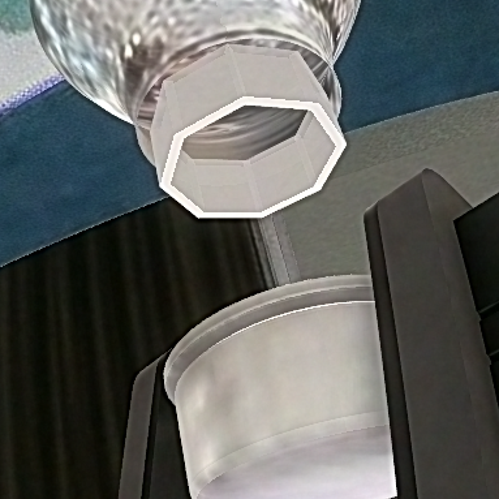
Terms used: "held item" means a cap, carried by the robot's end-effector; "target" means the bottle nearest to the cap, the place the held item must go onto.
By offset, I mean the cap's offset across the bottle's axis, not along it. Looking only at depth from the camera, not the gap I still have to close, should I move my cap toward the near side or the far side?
Toward the far side.
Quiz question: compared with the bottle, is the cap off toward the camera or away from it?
Toward it
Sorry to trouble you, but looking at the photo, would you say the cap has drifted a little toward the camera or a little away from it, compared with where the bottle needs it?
toward
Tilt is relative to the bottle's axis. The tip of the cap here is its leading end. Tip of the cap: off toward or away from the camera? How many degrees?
Away, 2°
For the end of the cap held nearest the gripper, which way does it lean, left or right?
left
